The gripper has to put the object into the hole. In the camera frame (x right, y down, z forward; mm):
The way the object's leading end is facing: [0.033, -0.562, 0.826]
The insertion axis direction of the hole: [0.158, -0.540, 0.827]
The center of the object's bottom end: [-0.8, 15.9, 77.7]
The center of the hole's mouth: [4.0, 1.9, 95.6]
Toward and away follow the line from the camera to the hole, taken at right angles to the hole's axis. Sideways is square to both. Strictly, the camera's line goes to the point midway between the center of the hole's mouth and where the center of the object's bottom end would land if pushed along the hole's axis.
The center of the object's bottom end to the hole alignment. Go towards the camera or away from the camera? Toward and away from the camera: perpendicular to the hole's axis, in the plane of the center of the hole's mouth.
towards

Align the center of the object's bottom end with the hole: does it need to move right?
yes

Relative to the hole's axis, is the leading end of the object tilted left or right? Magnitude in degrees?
7° left
